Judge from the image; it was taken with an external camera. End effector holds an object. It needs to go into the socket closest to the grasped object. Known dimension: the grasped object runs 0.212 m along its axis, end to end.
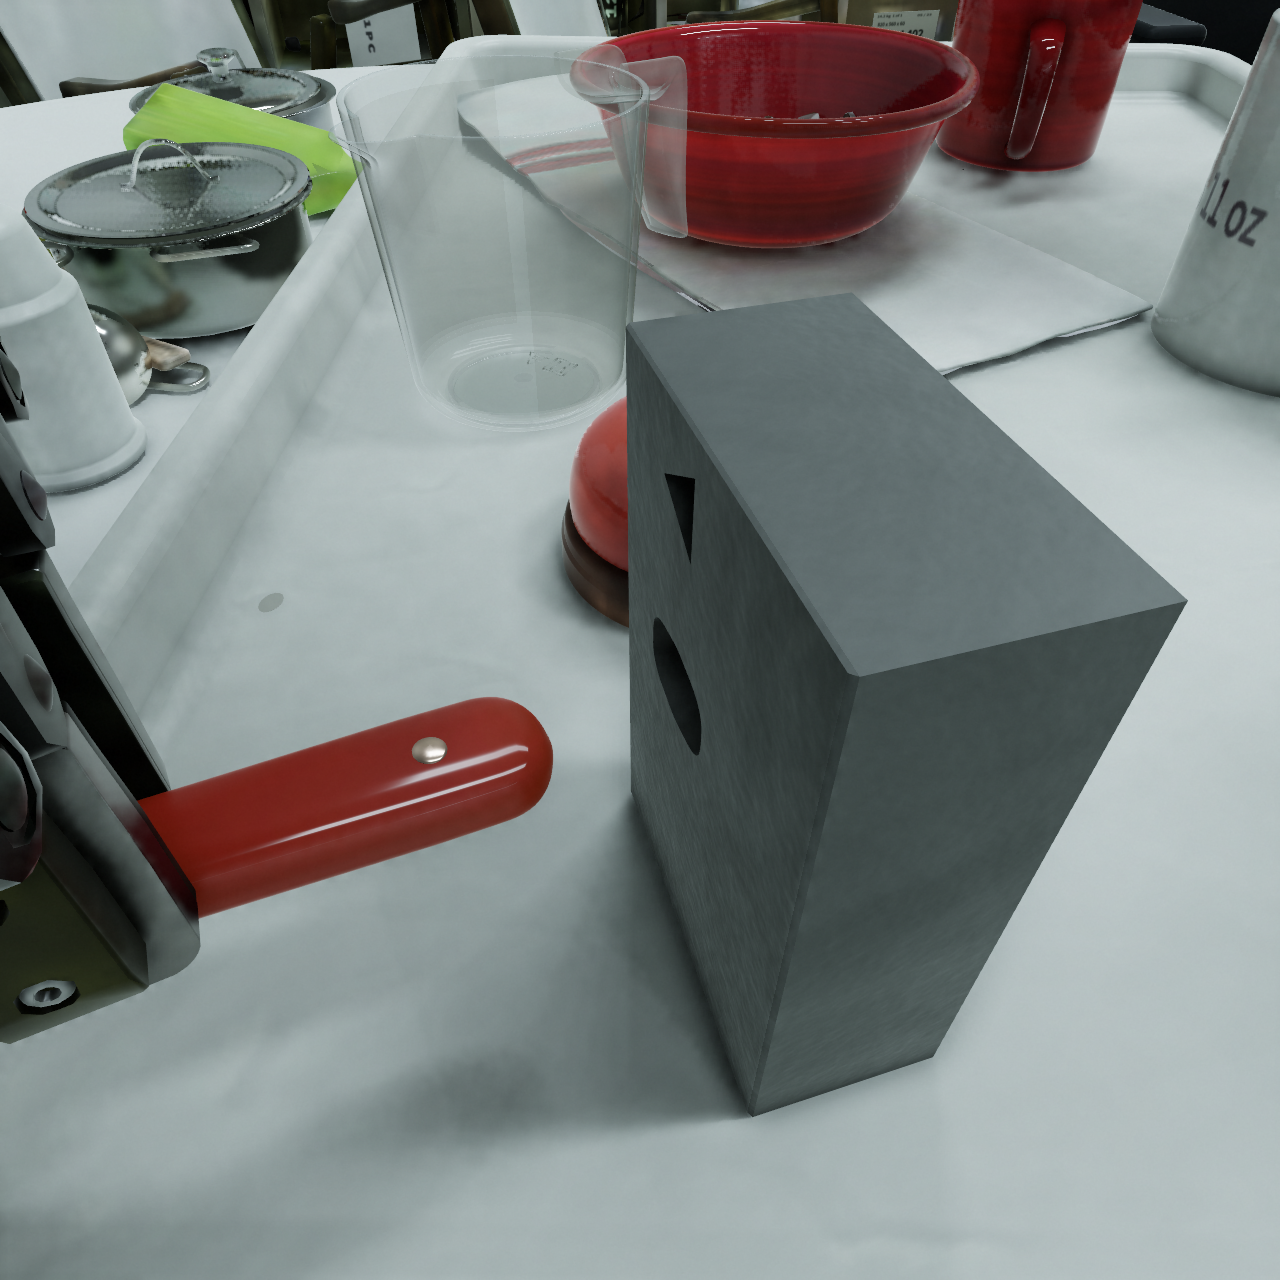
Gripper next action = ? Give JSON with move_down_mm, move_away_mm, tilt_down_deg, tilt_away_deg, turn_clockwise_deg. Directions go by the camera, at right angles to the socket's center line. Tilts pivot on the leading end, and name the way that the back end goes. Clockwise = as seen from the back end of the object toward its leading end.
{"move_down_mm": -3.6, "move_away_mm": -4.9, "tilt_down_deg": -4, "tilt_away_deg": 11, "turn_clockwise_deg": 0}
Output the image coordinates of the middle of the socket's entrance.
(675,684)
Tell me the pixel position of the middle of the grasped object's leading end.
(547,740)
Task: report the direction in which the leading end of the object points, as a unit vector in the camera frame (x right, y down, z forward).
[0.89, -0.24, 0.39]
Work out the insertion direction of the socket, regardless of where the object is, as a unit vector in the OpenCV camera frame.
[0.96, -0.20, 0.21]
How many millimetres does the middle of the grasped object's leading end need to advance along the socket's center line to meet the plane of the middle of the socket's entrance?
19 mm
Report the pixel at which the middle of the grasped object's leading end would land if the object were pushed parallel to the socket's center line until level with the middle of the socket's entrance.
(673,711)
